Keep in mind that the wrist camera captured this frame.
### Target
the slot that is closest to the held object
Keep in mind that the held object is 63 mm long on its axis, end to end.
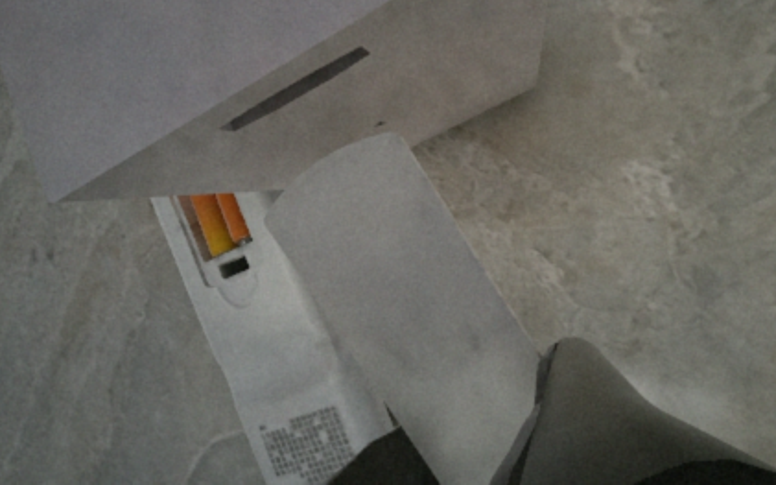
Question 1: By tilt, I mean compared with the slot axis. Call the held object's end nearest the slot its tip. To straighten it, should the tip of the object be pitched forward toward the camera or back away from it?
The tip should be pitched back away from the camera.
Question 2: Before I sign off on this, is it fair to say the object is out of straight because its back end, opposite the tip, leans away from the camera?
Yes
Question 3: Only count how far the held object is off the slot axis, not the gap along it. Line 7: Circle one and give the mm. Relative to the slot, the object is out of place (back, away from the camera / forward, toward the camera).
Forward, toward the camera, 2 mm
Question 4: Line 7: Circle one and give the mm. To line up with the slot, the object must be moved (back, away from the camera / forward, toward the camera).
Back, away from the camera, 2 mm
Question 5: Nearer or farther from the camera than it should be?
nearer
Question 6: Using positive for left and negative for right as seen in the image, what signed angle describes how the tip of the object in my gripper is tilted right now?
11°
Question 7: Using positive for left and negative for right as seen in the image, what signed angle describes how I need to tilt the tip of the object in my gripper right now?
-11°
